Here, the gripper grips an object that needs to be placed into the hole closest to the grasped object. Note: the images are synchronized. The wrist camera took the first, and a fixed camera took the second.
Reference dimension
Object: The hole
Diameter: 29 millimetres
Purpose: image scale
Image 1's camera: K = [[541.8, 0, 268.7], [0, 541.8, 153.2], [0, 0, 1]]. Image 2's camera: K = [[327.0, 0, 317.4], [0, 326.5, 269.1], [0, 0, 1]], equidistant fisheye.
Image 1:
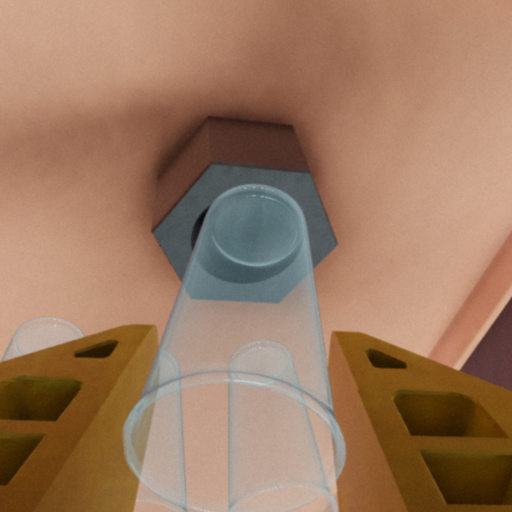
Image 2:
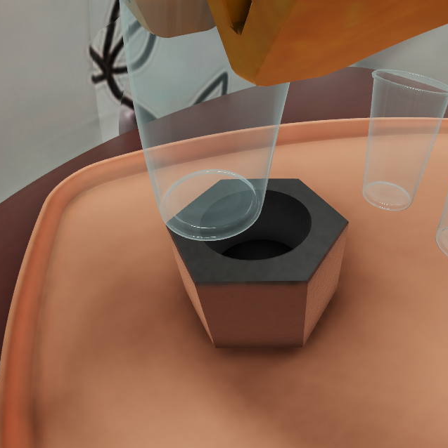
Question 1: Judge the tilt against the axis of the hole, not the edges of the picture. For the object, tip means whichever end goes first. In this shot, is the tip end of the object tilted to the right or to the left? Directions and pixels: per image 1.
It's tilted to the right.
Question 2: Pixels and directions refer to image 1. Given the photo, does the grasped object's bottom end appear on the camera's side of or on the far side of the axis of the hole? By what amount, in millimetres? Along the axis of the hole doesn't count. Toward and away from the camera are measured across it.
11.0 mm to the camera's side
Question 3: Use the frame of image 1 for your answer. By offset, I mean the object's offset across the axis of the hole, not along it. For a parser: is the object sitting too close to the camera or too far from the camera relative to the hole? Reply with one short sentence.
It is too close to the camera.
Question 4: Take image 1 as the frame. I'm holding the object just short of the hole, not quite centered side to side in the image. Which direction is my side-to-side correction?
Leftward.
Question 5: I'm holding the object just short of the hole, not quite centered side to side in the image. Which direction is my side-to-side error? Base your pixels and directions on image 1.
Rightward.
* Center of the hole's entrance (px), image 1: x=248, y=239
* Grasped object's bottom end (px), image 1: x=255, y=227
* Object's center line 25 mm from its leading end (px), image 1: x=247, y=304
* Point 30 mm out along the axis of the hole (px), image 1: x=261, y=325
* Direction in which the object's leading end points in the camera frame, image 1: [0.04, -0.47, 0.88]
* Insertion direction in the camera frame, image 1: [-0.13, -0.46, 0.88]
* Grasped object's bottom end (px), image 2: x=210, y=201
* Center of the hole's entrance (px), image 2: x=255, y=220
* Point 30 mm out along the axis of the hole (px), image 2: x=250, y=107
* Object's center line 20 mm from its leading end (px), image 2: x=209, y=122
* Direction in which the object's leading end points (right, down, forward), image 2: [-0.20, 0.59, 0.78]
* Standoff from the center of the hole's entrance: 10.5 mm
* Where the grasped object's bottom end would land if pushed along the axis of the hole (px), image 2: x=216, y=237
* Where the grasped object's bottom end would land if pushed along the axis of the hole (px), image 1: x=251, y=202
